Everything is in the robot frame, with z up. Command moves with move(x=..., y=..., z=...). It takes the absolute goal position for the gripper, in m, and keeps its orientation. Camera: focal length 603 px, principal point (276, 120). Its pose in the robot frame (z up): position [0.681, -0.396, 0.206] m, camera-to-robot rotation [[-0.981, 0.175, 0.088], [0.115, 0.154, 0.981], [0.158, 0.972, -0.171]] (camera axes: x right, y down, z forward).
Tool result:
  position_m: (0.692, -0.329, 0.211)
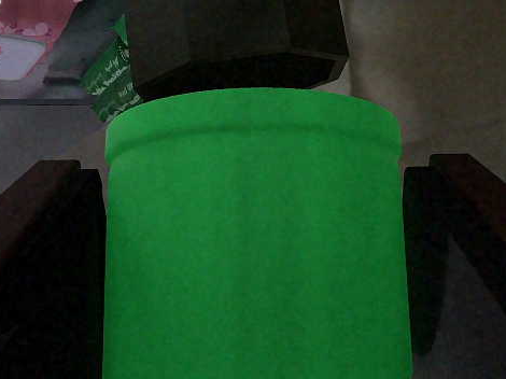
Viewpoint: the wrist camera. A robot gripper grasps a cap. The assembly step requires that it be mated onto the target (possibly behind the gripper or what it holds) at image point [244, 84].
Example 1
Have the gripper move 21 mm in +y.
move(x=0.692, y=-0.308, z=0.211)
